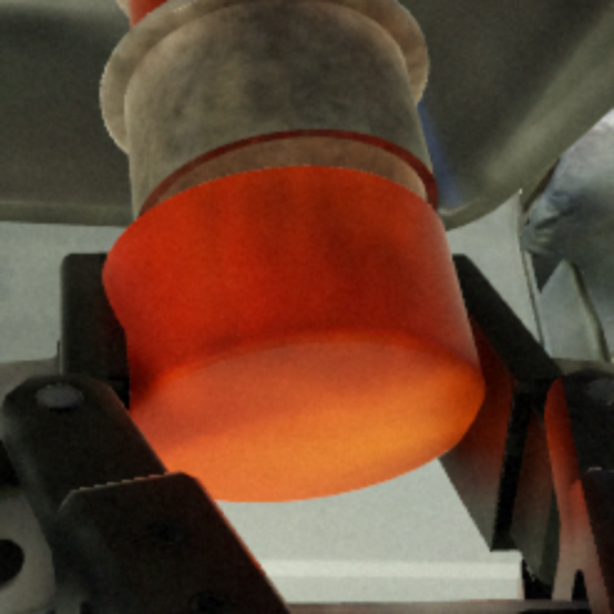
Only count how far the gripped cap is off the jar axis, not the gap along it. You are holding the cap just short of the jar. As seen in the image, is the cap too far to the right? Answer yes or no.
No

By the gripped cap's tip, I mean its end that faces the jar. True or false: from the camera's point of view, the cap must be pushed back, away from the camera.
False

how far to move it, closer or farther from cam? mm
closer, 2.3 mm
